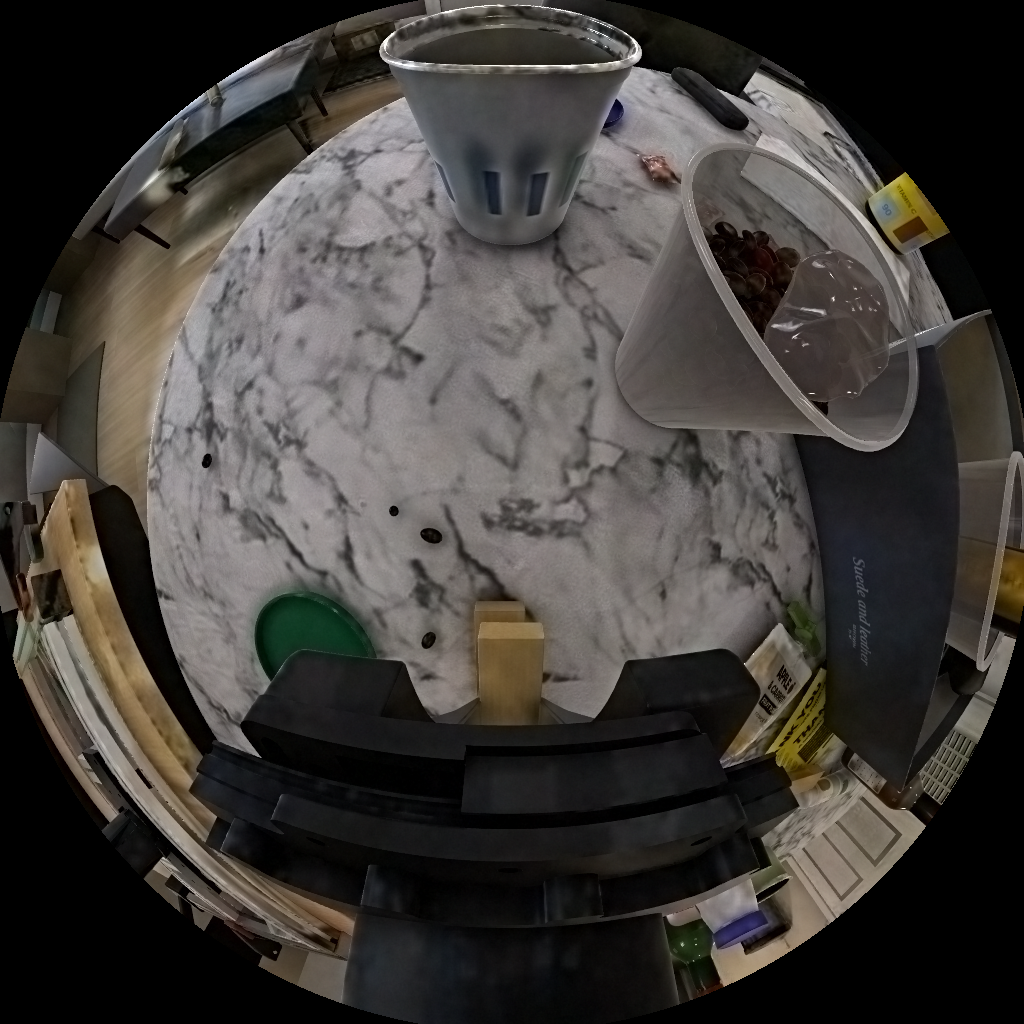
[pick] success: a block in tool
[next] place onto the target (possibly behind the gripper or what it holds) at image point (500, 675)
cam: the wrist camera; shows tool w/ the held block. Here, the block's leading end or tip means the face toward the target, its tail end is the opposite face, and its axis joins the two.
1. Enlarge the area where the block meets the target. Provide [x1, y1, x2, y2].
[370, 520, 680, 830]
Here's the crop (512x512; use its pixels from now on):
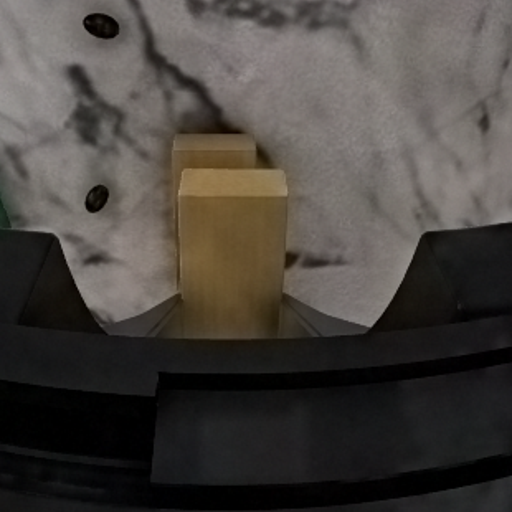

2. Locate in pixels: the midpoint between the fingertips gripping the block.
(227, 306)

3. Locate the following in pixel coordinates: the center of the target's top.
(215, 257)

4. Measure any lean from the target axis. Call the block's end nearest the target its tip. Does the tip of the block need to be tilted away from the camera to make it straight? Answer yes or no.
yes

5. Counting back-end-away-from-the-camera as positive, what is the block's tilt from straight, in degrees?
3 degrees

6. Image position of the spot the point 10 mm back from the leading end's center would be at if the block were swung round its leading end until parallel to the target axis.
(232, 307)

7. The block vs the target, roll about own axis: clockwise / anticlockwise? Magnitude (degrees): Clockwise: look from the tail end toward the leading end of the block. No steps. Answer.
Clockwise, 1°

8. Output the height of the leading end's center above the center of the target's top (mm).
25 mm

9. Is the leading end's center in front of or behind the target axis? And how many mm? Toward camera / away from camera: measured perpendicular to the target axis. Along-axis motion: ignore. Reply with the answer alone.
In front, 6 mm

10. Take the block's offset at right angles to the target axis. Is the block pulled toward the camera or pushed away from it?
pulled

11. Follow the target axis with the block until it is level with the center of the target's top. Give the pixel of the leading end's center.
(230, 242)

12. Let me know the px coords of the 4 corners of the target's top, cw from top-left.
(170, 148), (258, 148), (254, 345), (179, 345)

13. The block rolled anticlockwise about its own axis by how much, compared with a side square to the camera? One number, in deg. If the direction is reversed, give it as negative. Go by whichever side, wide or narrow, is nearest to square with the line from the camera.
-1

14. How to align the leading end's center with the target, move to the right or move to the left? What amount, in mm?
Left, 5 mm

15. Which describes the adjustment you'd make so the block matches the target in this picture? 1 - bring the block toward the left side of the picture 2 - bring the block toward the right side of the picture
1

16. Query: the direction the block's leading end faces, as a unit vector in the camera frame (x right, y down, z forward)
[0.00, -0.14, 0.99]

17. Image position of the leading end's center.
(231, 286)
